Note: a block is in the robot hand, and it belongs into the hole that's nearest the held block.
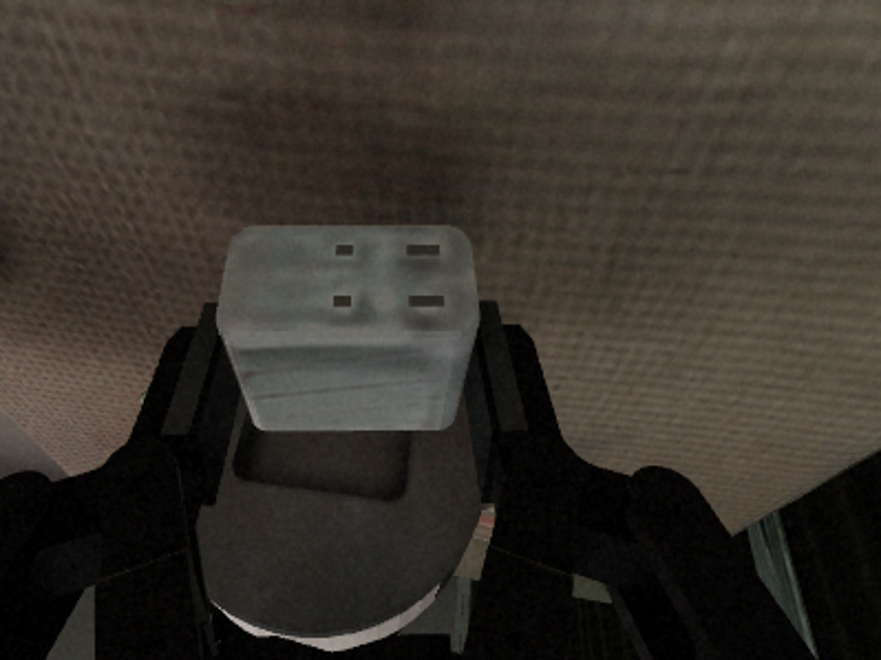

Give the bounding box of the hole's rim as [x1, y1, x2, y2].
[227, 382, 415, 503]
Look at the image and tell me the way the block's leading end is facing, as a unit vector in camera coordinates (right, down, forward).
[-0.01, 0.65, 0.76]
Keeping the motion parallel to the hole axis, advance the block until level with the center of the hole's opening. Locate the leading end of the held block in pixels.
(357, 457)
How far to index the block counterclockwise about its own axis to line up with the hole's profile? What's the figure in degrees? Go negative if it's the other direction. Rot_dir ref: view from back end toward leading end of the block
-8
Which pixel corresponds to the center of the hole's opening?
(325, 439)
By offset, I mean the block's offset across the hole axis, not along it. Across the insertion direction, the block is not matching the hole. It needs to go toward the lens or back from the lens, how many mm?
Back from the lens, 7.4 mm.
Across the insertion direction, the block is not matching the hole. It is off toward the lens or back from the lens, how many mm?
Toward the lens, 7.4 mm.
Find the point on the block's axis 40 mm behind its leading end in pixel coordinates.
(350, 300)
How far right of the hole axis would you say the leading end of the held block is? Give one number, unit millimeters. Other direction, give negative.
10.2
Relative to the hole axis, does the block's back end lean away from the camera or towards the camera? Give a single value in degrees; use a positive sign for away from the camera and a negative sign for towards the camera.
-1
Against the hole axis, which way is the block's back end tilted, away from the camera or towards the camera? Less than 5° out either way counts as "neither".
neither
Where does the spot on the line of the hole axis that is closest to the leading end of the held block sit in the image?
(314, 359)
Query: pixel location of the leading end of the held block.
(354, 380)
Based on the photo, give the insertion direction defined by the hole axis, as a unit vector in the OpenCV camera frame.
[-0.02, 0.66, 0.75]
